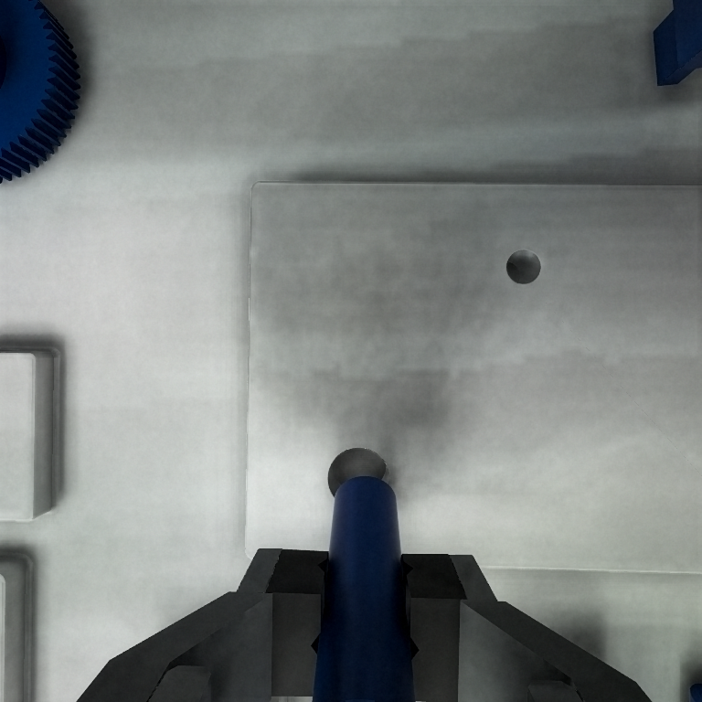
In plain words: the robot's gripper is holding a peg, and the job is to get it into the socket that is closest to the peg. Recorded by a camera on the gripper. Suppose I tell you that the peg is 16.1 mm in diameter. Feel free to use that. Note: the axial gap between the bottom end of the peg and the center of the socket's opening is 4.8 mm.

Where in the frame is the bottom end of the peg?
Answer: [365, 500]

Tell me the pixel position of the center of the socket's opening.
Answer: [358, 478]

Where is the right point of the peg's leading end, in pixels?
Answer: [396, 500]

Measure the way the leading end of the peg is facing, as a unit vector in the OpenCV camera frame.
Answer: [0.04, -0.35, 0.93]

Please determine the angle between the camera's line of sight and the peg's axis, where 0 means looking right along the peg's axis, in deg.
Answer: 41°

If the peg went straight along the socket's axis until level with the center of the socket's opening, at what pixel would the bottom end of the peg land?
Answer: [365, 493]

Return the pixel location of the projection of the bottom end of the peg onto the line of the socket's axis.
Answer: [358, 484]

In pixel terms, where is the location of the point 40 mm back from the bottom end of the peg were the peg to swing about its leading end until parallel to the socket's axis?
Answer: [368, 594]

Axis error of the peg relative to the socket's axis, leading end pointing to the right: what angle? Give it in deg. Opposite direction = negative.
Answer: +1

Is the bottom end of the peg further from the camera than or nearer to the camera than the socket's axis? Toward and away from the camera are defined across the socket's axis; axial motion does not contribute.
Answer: Further

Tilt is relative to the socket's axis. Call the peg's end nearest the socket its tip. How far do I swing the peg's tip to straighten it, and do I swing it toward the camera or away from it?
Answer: 21°, away from the camera

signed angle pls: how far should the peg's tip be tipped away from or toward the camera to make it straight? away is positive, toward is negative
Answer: +21°
